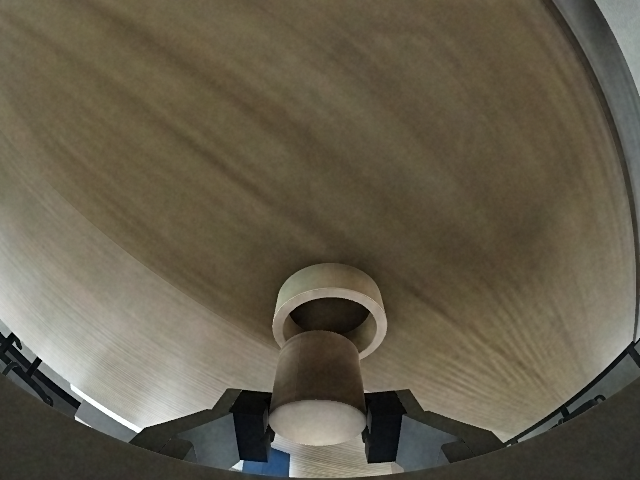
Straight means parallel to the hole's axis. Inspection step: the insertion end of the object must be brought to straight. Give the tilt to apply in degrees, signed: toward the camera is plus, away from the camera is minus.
6°
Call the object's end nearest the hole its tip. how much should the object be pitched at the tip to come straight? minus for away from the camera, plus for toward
+6°
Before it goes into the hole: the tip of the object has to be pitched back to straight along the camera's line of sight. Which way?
Toward the lens
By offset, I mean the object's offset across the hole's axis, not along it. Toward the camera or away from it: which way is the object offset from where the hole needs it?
Away
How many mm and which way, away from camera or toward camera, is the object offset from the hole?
10.7 mm away from the camera.
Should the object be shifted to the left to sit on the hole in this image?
No
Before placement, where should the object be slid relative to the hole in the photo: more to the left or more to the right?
It should be slid more to the right.
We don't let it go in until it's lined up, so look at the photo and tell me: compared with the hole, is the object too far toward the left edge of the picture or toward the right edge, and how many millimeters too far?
Toward the left edge, 4.0 mm
